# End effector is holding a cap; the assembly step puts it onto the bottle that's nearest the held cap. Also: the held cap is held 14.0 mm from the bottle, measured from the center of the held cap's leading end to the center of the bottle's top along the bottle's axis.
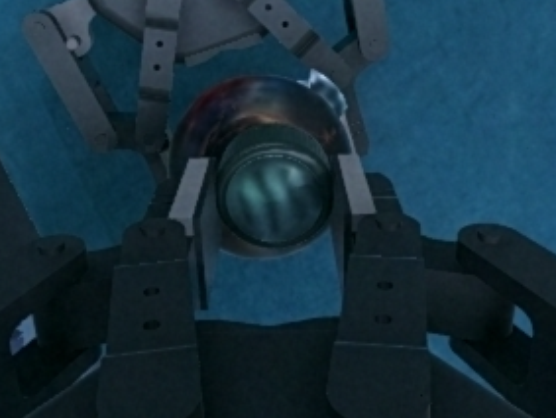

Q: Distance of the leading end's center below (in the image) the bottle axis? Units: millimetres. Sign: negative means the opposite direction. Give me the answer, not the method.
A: 0.4

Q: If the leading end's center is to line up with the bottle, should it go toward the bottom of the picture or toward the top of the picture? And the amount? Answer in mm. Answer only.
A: up, 0.4 mm

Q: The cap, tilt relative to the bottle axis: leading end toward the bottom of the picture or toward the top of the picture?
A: up
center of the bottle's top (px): [253, 170]
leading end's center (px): [274, 173]
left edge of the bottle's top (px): [207, 170]
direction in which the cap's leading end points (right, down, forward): [-0.01, -0.43, 0.90]
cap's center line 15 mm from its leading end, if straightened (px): [273, 174]
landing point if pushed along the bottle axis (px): [275, 172]
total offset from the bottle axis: 6.3 mm
